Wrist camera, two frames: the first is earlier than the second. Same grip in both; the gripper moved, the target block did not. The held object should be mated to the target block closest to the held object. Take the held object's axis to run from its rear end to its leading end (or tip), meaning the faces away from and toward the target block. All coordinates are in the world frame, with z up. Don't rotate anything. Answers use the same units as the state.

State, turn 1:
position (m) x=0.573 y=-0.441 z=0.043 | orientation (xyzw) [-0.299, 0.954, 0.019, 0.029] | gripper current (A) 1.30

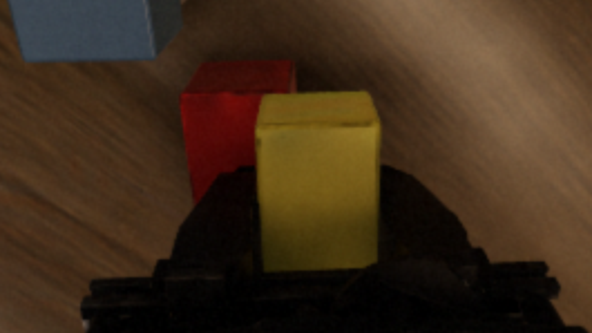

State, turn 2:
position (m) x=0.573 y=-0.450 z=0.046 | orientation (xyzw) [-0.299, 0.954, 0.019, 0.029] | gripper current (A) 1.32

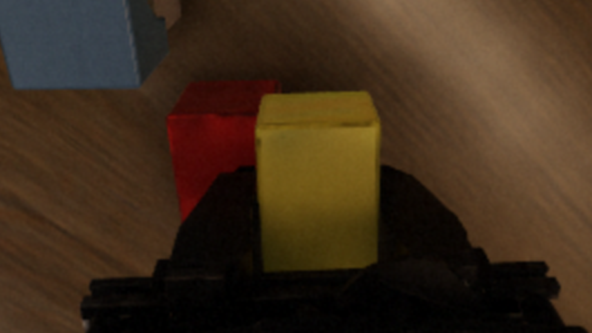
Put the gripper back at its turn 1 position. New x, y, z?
x=0.573 y=-0.441 z=0.043

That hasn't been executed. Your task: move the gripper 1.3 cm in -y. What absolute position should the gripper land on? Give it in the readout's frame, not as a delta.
x=0.573 y=-0.463 z=0.046
